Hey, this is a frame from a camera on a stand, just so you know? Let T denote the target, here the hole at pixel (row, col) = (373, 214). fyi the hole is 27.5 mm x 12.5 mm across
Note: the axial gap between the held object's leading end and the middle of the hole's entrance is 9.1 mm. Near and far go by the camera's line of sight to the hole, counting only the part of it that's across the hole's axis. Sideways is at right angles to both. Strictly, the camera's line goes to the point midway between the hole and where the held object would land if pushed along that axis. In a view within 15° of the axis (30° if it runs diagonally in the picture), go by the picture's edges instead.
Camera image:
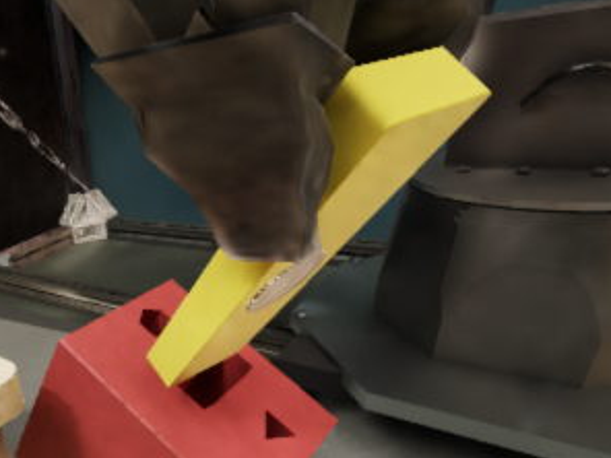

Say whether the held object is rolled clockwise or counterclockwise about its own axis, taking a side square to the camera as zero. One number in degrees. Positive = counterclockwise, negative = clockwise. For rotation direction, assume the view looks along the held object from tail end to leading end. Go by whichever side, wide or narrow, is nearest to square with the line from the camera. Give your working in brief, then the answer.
Across its leading end, its midline runs from (181, 340) to (203, 370)
Square to the camera, that would run from (177, 343) to (207, 367)
So it's rolled about 19° clockwise
Answer: -19

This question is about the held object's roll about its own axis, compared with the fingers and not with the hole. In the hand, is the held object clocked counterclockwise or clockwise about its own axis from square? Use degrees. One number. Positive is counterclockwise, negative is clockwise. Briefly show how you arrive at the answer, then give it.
Across its leading end, its midline runs from (181, 340) to (203, 370)
Square in the fingers, that would run from (179, 342) to (206, 369)
So it's rolled about 11° clockwise
Answer: -11

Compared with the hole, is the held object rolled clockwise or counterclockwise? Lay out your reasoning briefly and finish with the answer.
Across its leading end, its midline runs from (181, 340) to (203, 370)
Matched to the hole, that would run from (179, 342) to (206, 369)
So it's rolled about 10° clockwise
Answer: clockwise

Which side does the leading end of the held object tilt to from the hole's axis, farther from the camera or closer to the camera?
farther

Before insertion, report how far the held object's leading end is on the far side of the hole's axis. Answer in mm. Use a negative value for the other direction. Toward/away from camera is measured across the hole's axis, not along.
-10.3

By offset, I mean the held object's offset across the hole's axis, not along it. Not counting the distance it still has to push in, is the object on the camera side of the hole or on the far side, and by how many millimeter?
On the camera side, 10.3 mm.

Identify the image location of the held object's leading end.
(192, 355)

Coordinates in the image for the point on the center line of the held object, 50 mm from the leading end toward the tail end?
(308, 217)

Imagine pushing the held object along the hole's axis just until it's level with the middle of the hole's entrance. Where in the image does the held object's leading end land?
(177, 377)

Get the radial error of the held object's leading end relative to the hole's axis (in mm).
12.7 mm
